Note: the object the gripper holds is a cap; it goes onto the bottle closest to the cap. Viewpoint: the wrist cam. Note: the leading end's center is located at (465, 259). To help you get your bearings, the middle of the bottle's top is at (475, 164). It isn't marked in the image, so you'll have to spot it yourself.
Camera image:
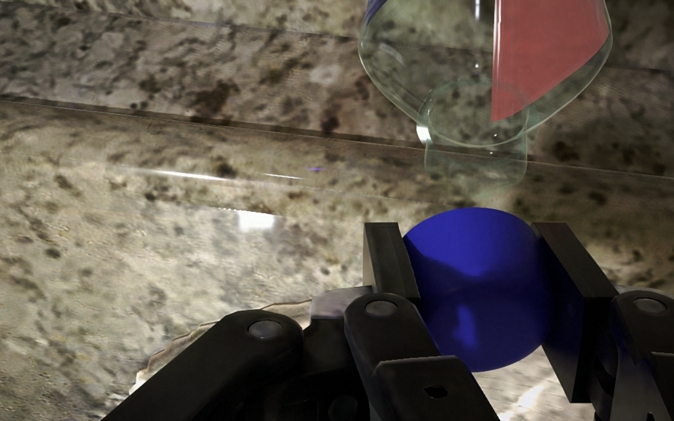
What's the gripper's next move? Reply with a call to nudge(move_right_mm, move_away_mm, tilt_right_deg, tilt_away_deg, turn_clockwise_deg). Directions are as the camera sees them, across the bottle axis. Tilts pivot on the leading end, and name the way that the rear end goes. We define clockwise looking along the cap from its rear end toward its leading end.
nudge(1.1, 9.0, -10, 4, 0)
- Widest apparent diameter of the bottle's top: 104 px
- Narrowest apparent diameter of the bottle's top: 72 px
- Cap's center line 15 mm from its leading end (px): (475, 315)
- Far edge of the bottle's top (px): (473, 198)
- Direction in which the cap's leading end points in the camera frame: [-0.03, -0.69, 0.72]
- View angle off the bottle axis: 45°
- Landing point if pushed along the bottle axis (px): (471, 137)
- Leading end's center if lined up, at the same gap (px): (468, 285)
